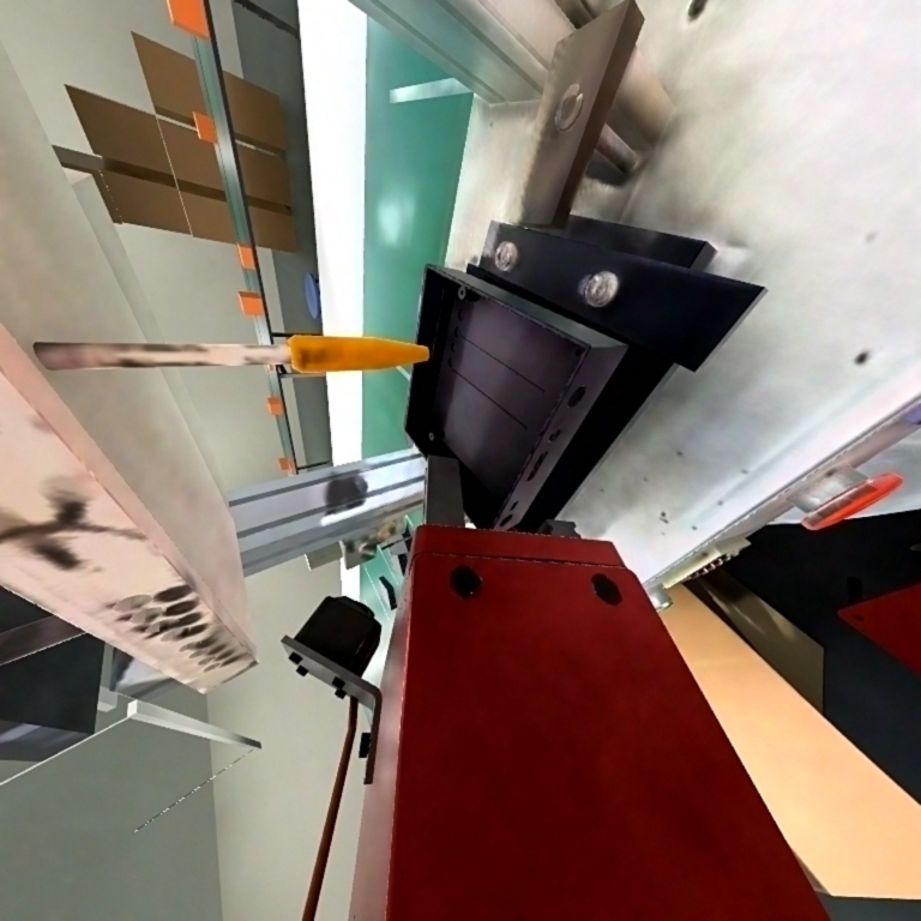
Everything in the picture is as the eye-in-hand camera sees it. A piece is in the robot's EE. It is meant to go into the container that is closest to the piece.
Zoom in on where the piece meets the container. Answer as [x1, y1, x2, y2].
[340, 160, 800, 620]
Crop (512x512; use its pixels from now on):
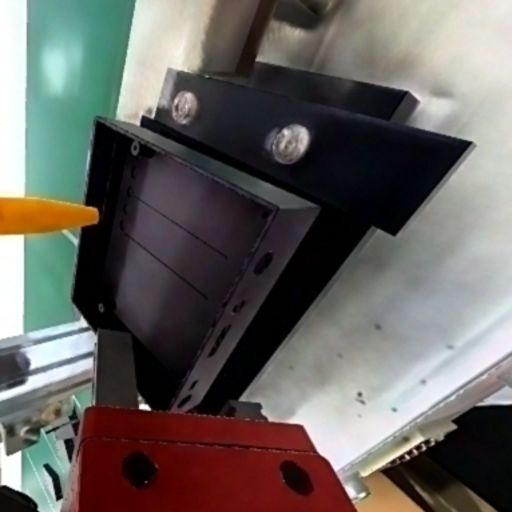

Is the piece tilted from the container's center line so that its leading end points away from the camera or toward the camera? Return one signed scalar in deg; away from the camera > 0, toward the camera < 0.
+0.7

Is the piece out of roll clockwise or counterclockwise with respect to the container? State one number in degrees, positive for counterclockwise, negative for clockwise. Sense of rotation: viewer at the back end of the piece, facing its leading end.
+0.3

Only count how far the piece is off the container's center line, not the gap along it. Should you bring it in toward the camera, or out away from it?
Out away from it

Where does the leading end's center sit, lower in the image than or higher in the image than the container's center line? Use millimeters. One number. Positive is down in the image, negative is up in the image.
+1

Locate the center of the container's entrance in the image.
(190,262)

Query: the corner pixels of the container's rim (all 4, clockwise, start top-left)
(161,129), (337,206), (217,387), (120,289)

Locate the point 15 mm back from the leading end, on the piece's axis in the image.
(145,271)

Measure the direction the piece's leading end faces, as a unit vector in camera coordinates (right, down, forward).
[0.78, -0.24, 0.58]

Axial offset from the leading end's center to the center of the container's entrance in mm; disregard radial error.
26 mm

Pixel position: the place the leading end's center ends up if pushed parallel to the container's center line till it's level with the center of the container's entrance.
(198,263)
